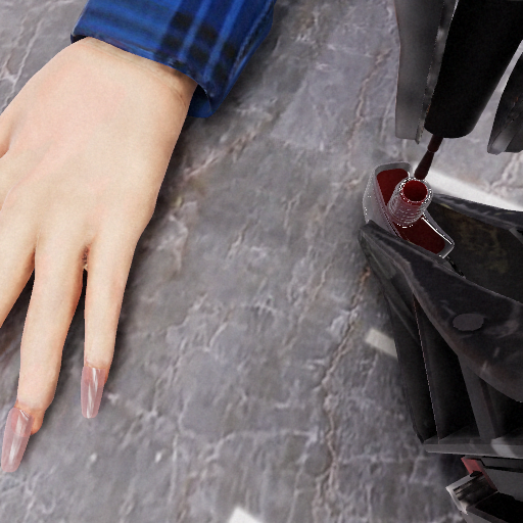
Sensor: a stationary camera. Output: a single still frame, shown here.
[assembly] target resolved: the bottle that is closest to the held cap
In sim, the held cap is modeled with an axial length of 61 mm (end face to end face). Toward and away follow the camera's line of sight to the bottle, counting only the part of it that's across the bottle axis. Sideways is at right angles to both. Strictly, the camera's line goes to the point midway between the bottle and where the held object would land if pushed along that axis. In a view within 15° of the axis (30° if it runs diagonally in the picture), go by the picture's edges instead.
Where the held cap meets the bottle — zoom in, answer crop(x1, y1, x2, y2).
crop(360, 80, 500, 220)
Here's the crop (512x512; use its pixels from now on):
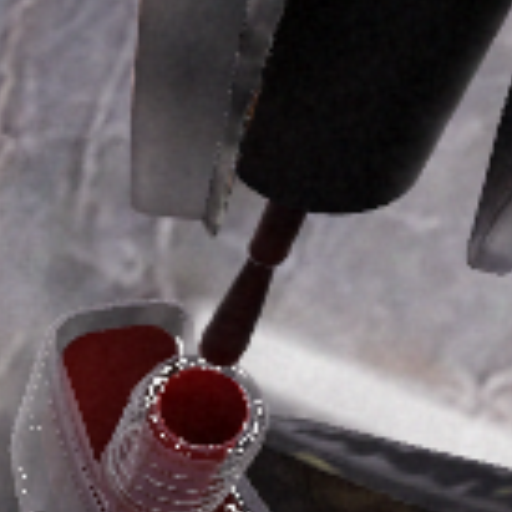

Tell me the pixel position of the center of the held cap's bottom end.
(218, 355)

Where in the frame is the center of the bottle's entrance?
(202, 406)

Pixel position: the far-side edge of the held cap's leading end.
(225, 339)

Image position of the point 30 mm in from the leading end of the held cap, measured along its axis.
(340, 82)

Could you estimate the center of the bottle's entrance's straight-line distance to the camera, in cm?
14.6 cm

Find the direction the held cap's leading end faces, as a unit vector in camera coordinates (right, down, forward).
[0.04, 0.46, 0.89]

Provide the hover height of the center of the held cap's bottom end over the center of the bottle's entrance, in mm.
1.0 mm

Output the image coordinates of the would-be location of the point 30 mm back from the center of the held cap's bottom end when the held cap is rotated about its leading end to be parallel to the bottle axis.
(320, 141)

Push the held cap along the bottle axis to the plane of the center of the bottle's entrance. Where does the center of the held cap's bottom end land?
(215, 361)

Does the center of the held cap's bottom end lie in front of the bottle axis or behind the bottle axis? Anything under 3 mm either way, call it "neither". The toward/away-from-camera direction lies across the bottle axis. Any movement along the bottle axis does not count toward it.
behind

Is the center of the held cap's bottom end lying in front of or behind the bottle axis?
behind

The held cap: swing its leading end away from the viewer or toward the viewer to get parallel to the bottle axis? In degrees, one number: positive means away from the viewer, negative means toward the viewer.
11

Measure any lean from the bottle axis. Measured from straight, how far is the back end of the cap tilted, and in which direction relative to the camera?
11°, away from the camera
